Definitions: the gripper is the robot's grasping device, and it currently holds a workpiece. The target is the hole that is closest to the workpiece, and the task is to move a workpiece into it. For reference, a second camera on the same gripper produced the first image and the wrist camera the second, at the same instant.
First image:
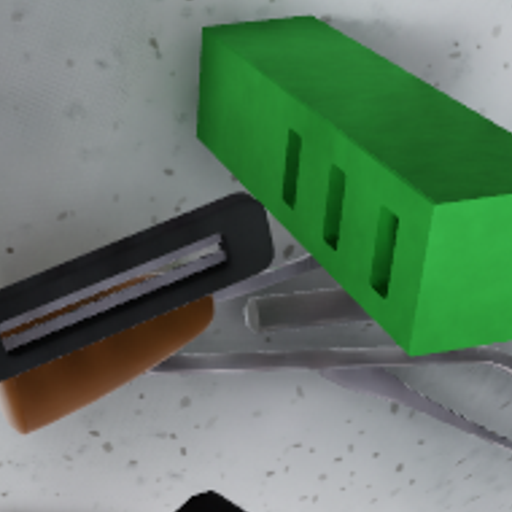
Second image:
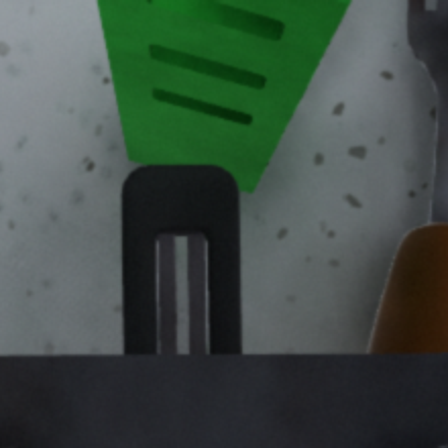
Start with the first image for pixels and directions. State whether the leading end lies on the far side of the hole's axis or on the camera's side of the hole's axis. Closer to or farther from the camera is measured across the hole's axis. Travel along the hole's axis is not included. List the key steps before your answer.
The first image: leading end at (265,225), hole at (333,207)
The second image: leading end at (180,168), hole at (207,67)
Let g be the gap along the axis, d the offset away from the first image's camera, and s the offset downward in the first image
s ≈ 1.6 mm
In the first image it looks 12.2 mm out along the axis: 0.89 g + 0.46 d = 12.2
In the second image it looks -0.4 mm across the axis (right is positive): 0.55 d + 0.84 s = -0.4
Solving: g = 15.3 mm, d = -3.2 mm
Answer: camera's side

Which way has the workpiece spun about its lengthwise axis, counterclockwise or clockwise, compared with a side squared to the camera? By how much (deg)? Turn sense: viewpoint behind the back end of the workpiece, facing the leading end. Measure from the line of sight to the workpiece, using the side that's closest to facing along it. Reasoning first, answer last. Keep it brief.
Across its leading end, its midline runs from (258,192) to (272,257)
Square to the camera, that would run from (249,190) to (282,261)
So it's rolled about 33° clockwise
Answer: 33° clockwise

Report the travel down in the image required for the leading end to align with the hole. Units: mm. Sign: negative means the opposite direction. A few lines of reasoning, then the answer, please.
Leading end at (265,225), hole at (333,207)
Gap along the axis ≈ 15.4 mm
Pushed straight in, it lands at (343,214)
Its miss has a component of 8.7 px down in the image
Scale that way ≈ 5.35 px/mm
Offset = 8.7 / 5.35 = 1.6 mm
Answer: -1.6

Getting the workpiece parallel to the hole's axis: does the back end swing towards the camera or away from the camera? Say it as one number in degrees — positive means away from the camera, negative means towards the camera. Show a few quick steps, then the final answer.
If it were straight, the workpiece would be seen about 66° from end-on
It's seen about 71° from end-on
Its back end leans 71 - 66 = 5° away from the camera, so its leading end points towards the camera
Answer: -5

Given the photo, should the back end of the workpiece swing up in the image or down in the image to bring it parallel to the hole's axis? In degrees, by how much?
14° up

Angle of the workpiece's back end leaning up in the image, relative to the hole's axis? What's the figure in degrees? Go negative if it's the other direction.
-14

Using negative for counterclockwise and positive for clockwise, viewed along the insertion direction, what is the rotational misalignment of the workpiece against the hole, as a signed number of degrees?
-4°

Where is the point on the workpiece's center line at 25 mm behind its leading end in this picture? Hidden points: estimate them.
(141,277)

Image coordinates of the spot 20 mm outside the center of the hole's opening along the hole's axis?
(234,221)

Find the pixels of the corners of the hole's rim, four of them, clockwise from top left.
(331,161), (346,174), (336,252), (322,238)

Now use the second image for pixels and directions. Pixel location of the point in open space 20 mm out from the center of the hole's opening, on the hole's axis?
(174,206)

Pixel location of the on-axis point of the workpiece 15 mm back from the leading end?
(182,277)

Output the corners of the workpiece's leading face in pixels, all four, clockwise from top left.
(126,162), (232,162), (231,173), (131,173)

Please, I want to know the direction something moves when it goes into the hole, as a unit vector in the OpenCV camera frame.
[0.24, -0.97, -0.04]

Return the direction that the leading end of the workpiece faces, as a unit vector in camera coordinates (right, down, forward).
[-0.02, -1.00, 0.00]

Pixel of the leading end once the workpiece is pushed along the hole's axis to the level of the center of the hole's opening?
(207,56)

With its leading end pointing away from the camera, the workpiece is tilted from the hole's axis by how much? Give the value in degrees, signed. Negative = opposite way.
4

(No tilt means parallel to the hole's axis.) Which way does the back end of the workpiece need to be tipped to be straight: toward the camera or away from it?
The back end needs to be tipped away from the camera.
